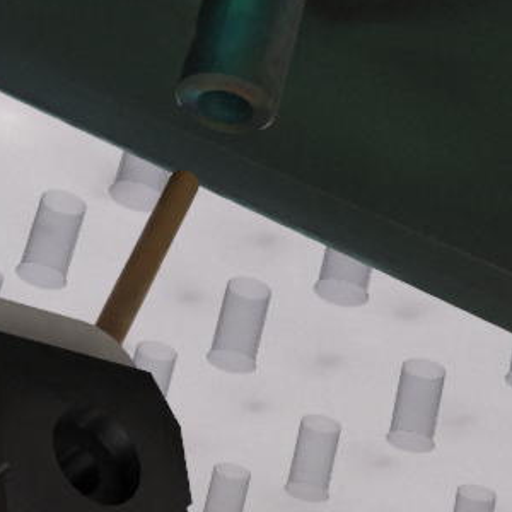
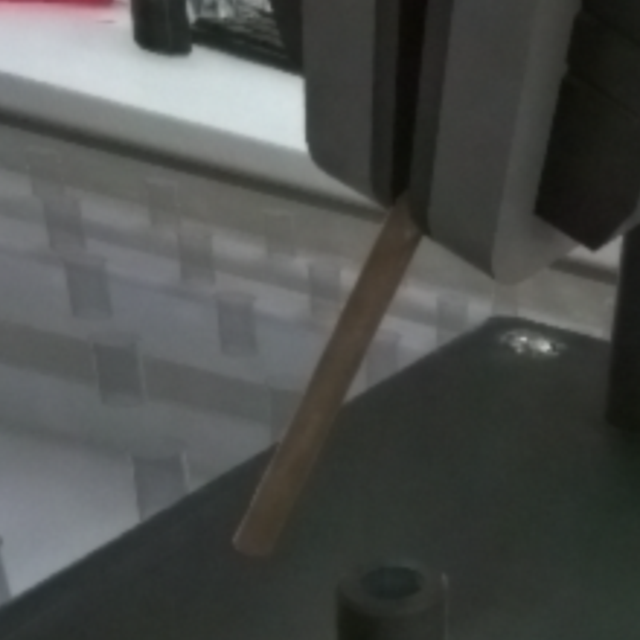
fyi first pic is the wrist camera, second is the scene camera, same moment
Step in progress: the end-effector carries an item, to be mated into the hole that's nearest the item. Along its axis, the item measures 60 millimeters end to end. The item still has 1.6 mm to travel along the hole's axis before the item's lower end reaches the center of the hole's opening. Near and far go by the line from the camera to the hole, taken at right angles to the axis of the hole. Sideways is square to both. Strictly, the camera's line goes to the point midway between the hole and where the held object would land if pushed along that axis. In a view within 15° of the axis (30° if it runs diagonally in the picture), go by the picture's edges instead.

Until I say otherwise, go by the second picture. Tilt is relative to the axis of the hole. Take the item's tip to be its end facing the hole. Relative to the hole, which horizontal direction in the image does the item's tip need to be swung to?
Right

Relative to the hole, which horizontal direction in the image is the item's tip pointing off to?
Left

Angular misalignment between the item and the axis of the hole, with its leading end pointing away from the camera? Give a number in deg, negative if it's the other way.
-3
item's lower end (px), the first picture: (185, 180)
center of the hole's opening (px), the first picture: (224, 107)
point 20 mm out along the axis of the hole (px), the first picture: (164, 334)
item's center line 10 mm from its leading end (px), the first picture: (148, 254)
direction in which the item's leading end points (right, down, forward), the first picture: [0.27, -0.54, 0.79]
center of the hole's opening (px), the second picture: (392, 582)
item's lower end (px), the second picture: (250, 548)
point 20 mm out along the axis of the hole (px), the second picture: (391, 346)
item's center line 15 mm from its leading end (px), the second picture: (331, 380)
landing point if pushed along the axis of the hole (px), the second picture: (252, 565)
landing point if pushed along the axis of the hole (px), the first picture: (189, 164)

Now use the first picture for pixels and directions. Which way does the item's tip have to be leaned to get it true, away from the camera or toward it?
Toward

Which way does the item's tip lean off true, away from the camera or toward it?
Away

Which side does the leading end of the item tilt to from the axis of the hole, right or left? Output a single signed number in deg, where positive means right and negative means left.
7
